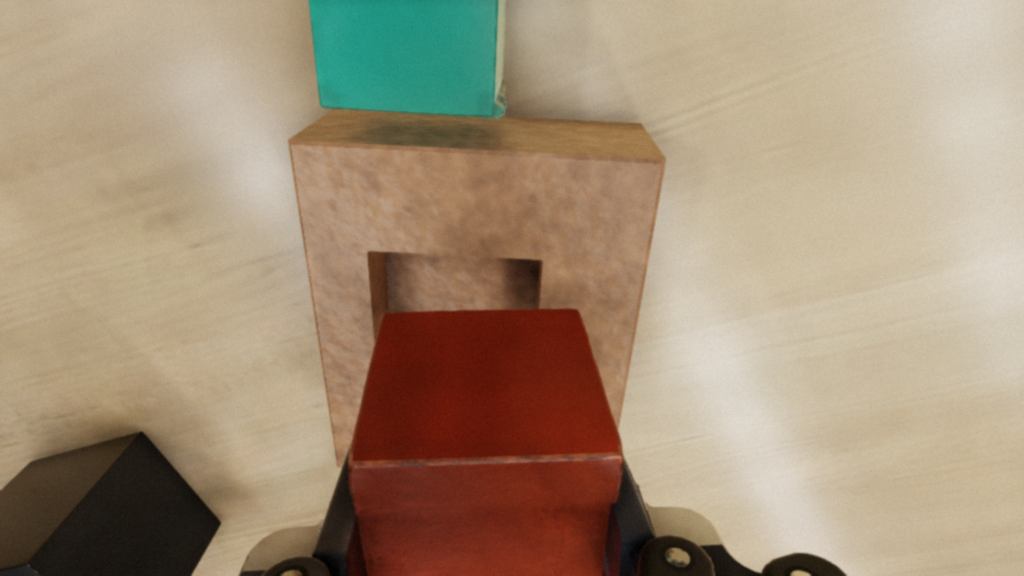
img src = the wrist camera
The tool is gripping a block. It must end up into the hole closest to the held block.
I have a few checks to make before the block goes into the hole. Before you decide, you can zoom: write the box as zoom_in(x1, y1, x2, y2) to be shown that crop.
zoom_in(330, 96, 810, 576)
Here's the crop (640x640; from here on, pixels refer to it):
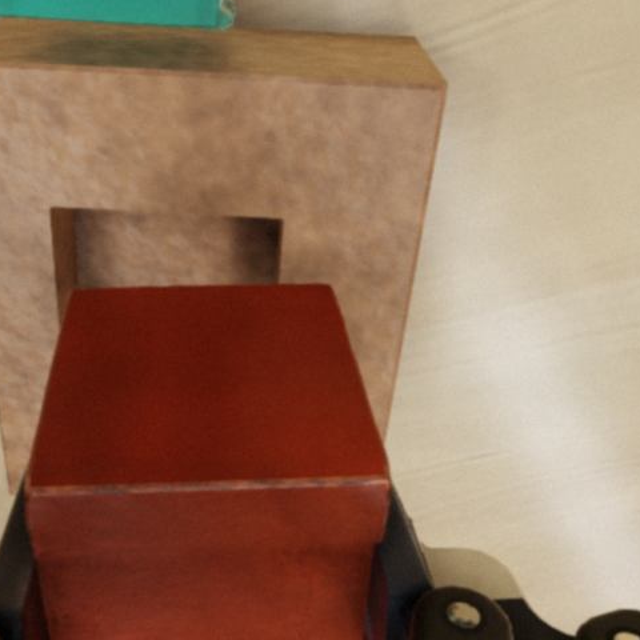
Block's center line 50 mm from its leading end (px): (207, 600)
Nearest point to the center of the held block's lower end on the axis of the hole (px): (151, 375)
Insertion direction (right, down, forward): [0.04, -0.48, 0.87]
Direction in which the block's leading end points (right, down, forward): [-0.06, -0.50, 0.87]

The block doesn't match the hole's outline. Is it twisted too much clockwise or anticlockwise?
anticlockwise

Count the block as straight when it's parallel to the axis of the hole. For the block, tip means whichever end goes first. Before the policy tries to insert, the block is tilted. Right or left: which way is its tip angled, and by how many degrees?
Left, 6 degrees
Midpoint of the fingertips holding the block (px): (206, 477)
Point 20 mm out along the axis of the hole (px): (154, 361)

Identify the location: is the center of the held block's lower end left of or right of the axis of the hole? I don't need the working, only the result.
Right

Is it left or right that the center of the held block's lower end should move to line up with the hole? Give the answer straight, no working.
Left
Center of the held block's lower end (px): (203, 385)
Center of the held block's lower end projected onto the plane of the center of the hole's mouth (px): (211, 319)
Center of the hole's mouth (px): (166, 310)
